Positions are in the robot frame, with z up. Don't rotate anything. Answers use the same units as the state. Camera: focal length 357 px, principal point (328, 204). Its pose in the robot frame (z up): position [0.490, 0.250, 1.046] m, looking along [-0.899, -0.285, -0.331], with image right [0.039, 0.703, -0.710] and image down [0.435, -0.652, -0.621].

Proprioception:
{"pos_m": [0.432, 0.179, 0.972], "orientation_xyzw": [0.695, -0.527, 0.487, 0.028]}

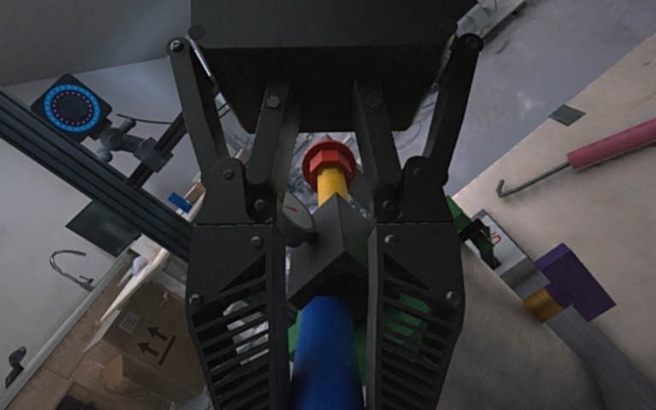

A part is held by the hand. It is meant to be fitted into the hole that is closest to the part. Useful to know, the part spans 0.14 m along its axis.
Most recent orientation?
[0.695, -0.527, 0.487, 0.028]
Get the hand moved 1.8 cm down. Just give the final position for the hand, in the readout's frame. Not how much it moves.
[0.432, 0.179, 0.954]
